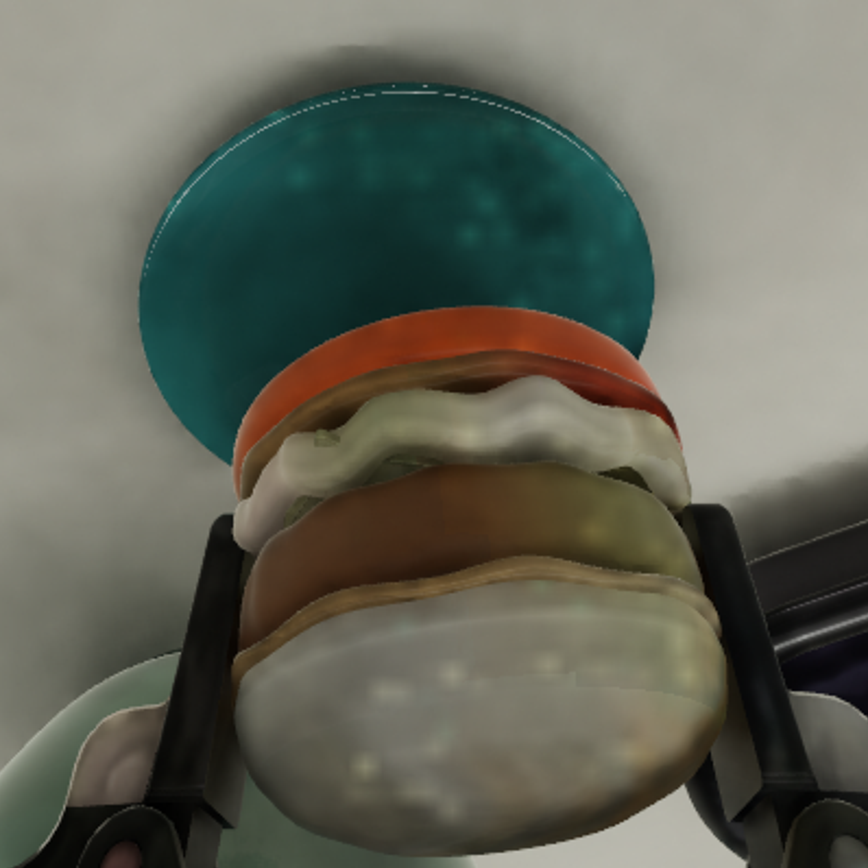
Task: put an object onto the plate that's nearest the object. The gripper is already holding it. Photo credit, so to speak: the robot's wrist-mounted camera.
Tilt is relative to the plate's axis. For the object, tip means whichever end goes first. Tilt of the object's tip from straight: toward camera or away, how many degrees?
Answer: Toward, 14.5°
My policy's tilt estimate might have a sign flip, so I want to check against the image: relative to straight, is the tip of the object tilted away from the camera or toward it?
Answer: The tip is tilted toward the camera.
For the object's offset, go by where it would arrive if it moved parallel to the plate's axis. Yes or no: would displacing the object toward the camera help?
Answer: Yes
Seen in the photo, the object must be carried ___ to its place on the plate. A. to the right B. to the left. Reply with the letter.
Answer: B
